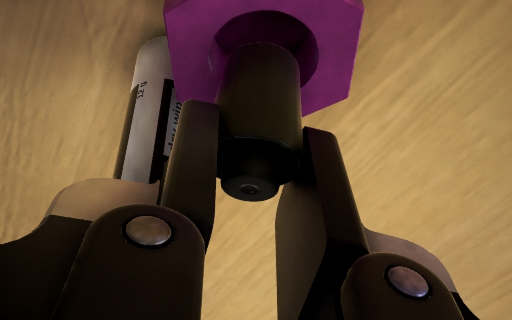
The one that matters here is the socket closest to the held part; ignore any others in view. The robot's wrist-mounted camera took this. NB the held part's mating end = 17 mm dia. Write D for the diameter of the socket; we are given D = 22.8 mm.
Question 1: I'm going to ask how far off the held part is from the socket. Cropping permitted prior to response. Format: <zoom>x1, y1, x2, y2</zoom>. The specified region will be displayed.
<zoom>160, 0, 420, 260</zoom>
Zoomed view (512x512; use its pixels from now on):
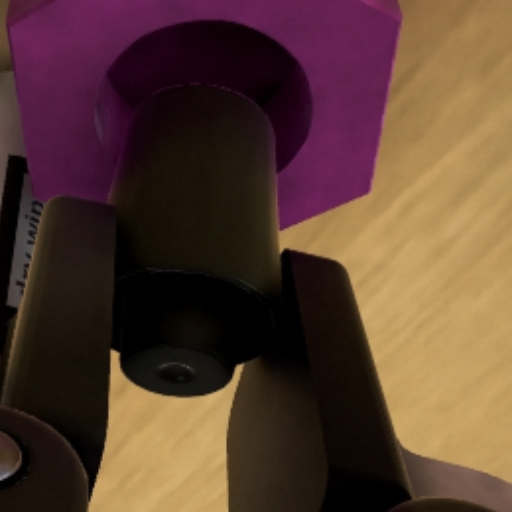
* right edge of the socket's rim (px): (313, 110)

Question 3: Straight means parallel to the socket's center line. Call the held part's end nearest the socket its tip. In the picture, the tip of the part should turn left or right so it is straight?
left

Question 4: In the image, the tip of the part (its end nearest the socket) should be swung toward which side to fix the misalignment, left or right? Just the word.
left
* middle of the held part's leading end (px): (201, 135)
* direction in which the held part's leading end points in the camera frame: [0.09, -0.85, 0.52]

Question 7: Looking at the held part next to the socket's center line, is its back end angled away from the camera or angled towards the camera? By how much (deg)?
away, 11°

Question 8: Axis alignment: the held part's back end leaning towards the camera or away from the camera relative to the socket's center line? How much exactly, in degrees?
away, 11°
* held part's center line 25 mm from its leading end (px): (178, 346)
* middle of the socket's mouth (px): (203, 117)
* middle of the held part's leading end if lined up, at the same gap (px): (204, 136)
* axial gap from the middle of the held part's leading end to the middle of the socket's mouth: 3.2 mm
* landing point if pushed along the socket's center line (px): (199, 116)

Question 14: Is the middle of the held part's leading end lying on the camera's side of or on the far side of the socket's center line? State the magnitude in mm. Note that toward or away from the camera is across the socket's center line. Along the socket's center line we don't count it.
camera's side, 0.2 mm
